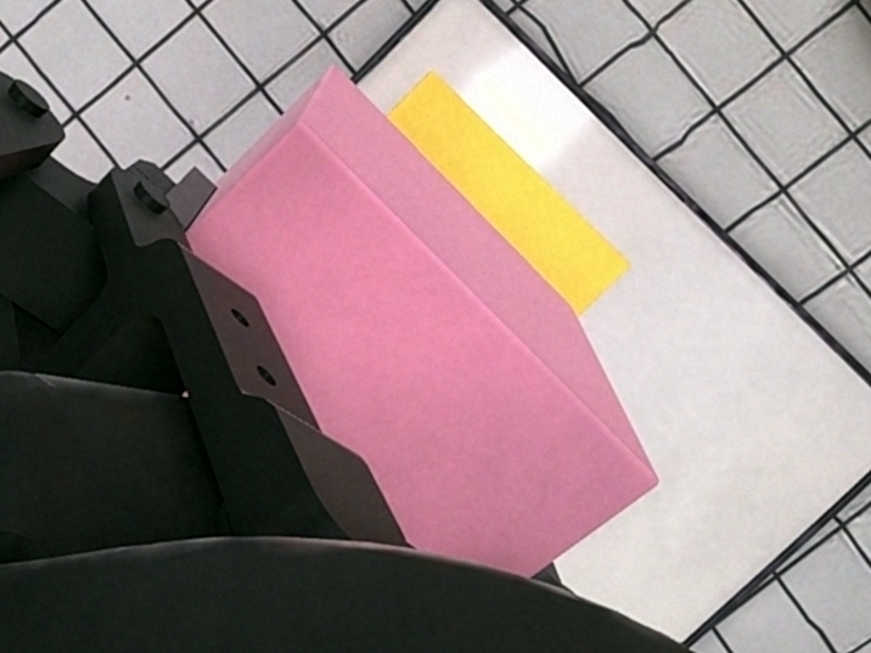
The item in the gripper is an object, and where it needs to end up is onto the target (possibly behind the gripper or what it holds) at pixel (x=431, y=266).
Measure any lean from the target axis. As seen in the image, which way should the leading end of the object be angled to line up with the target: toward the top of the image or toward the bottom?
bottom
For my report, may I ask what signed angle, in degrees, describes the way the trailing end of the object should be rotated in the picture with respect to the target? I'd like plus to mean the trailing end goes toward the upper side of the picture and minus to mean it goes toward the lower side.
+15.3°
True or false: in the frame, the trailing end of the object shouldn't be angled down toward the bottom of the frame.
True
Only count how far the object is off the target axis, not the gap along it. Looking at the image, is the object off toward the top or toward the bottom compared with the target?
It's off toward the bottom of the image.
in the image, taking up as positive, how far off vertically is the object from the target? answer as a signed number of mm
-6 mm
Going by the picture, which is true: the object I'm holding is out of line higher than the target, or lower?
lower
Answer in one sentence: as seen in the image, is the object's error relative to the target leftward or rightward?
Its error is leftward.
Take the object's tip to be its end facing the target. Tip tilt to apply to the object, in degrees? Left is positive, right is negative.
+2.2°
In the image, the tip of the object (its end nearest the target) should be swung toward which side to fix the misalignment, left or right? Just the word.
left
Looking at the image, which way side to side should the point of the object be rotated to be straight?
Left
